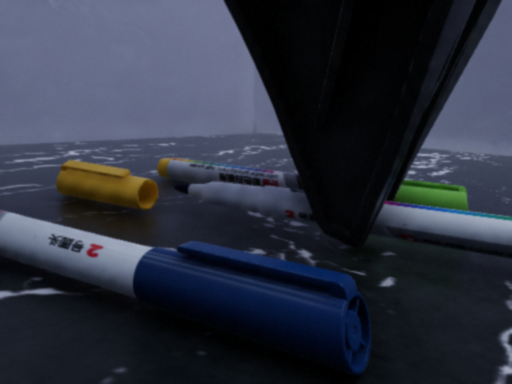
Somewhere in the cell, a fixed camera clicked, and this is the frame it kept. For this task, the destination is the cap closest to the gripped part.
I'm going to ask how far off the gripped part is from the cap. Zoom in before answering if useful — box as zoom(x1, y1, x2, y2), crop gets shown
zoom(120, 130, 260, 270)
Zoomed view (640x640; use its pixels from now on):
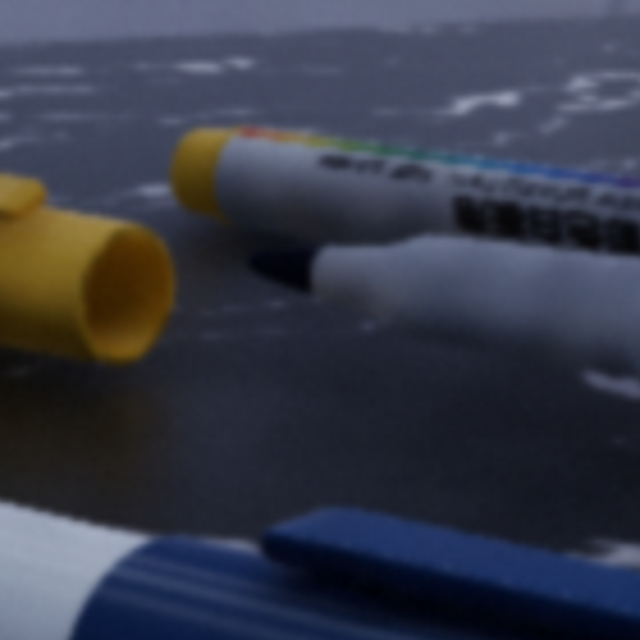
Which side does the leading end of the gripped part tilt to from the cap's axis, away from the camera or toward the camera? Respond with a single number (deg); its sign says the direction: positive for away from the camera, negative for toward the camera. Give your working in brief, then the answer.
Leading end at (249, 261)
30 mm back along its center line: (577, 310)
If it were straight, that would be at (576, 318)
The difference has a component of 0.5 px toward the camera
At about 6.89 px/mm, that's 0.5 / 6.89 = 0.1 mm
Its rear end leans asin(0.1 / 30) = 0° that way
So: 0
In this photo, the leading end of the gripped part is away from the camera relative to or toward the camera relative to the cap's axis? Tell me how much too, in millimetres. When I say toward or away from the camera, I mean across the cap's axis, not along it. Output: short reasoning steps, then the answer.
Leading end at (249, 261), cap at (128, 295)
Gap along the axis ≈ 3.2 mm
Pushed straight in, it lands at (217, 255)
Its miss has a component of 80.6 px away from the camera
Scale that way ≈ 8.45 px/mm
Offset = 80.6 / 8.45 = 9.5 mm
So: 9.5 mm away
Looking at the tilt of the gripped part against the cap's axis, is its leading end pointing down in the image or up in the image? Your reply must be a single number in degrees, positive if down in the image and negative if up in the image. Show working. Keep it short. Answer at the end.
Leading end at (249, 261)
30 mm back along its center line: (577, 310)
If it were straight, that would be at (576, 318)
The difference has a component of 8.2 px up in the image
At about 13.87 px/mm, that's 8.2 / 13.87 = 0.6 mm
Its rear end leans asin(0.6 / 30) = 1° that way, so its leading end points down in the image
So: 1
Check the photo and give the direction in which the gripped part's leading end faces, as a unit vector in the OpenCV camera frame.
[-0.87, -0.12, 0.48]
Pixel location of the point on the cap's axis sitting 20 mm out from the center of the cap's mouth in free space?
(341, 336)
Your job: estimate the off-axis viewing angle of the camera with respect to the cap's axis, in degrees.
49
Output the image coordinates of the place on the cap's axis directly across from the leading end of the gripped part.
(160, 302)
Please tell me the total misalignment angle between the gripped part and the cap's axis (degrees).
1
